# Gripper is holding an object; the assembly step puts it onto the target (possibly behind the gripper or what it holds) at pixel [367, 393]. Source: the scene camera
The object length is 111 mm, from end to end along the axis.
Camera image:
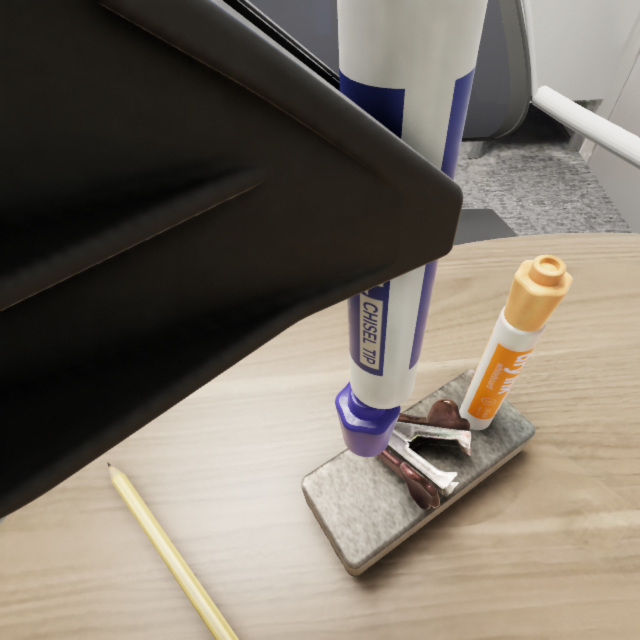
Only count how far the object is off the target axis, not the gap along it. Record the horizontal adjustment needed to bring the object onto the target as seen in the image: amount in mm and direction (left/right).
3.6 mm left
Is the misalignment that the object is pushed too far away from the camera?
Yes
